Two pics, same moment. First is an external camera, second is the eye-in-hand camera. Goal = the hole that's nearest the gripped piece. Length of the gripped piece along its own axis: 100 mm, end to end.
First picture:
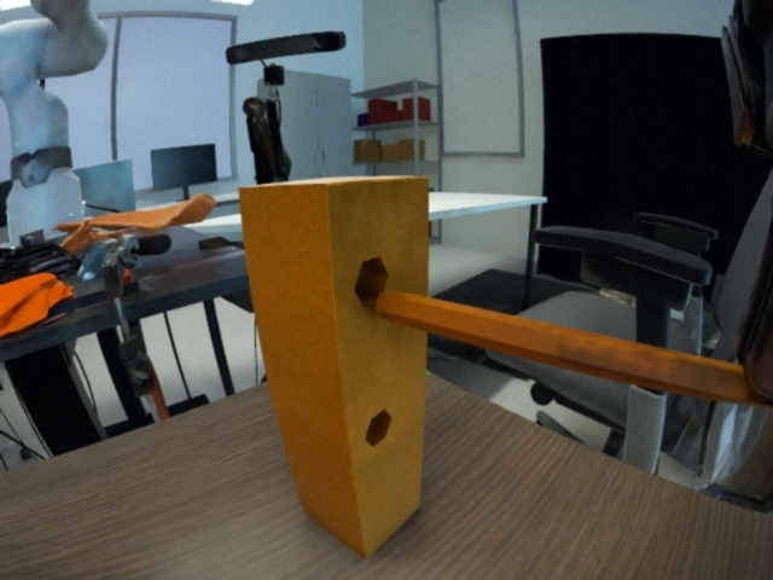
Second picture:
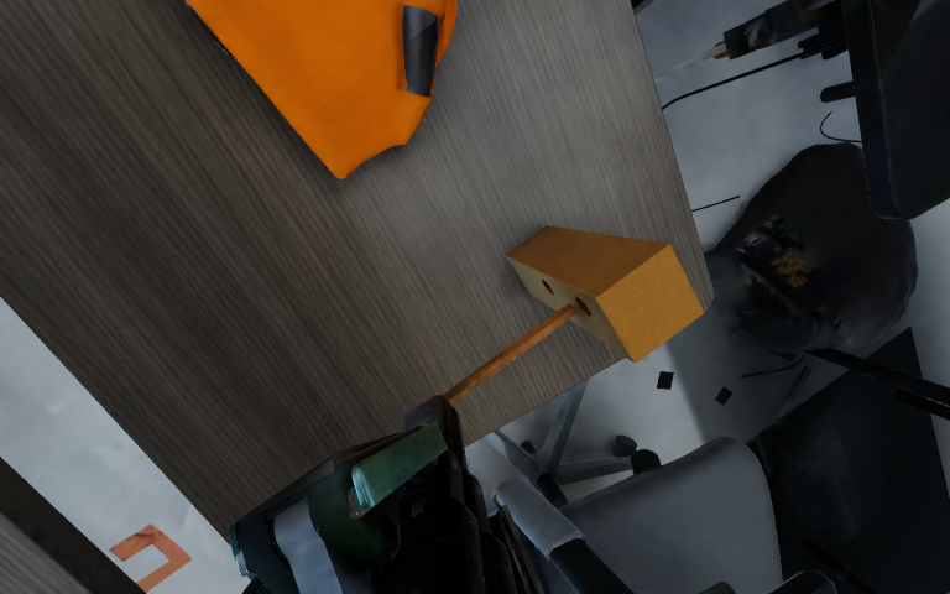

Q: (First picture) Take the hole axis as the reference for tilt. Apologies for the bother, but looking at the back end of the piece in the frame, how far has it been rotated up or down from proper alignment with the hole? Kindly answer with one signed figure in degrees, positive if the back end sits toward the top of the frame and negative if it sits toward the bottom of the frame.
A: +2°

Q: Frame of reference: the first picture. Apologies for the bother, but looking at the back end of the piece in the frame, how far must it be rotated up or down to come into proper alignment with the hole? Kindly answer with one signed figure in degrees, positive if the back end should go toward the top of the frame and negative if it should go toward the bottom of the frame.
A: -2°

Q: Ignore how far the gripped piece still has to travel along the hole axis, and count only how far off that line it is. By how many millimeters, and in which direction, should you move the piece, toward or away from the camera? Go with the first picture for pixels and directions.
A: 1.8 mm toward the camera

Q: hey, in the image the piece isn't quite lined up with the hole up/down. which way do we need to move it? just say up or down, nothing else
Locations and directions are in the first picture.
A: up

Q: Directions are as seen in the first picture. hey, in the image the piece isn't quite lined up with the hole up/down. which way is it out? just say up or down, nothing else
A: down

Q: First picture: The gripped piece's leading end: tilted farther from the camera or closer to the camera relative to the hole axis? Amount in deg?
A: farther, 3 degrees

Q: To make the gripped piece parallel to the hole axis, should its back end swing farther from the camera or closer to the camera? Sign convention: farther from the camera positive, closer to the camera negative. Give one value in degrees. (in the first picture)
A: +3
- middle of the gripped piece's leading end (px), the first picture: x=383, y=303
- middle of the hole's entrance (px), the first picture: x=372, y=282
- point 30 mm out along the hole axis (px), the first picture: x=487, y=311
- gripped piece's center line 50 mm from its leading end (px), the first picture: x=600, y=352
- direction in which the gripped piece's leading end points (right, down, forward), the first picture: [-0.75, -0.15, 0.64]
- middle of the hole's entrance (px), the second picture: x=583, y=306
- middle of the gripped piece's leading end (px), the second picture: x=573, y=308
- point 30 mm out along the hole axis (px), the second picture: x=533, y=343
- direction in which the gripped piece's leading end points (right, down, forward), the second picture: [0.81, -0.58, 0.08]
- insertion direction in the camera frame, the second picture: [0.81, -0.59, 0.02]
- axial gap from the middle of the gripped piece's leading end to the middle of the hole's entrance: 3.5 mm
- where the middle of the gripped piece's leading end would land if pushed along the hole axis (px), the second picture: x=578, y=304
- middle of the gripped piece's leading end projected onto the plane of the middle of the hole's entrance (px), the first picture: x=372, y=300
